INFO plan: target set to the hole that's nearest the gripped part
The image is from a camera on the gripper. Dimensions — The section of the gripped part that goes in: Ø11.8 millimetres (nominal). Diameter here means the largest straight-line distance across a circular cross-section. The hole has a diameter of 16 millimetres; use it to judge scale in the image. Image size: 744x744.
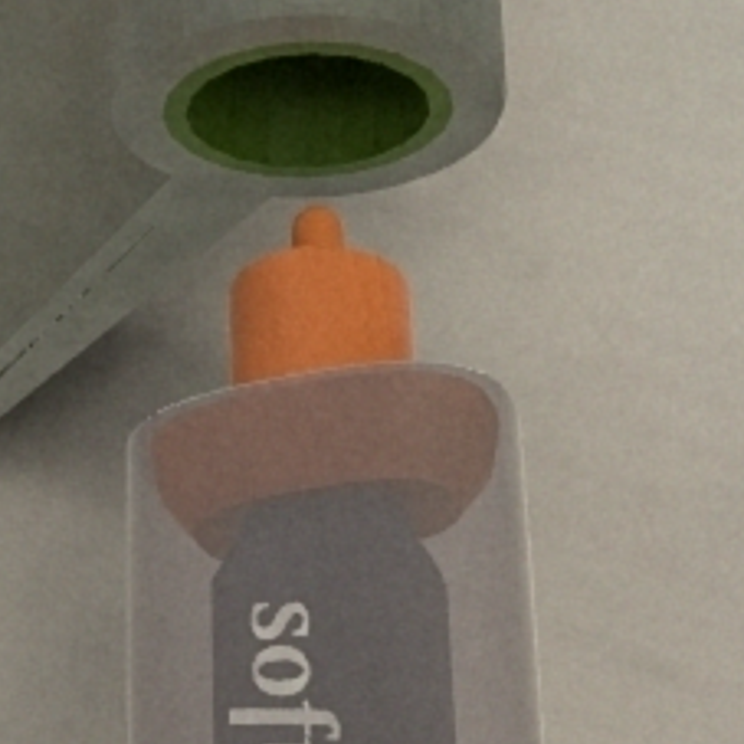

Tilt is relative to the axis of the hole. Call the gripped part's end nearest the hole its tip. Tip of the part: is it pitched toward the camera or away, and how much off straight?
Away, 10.7°
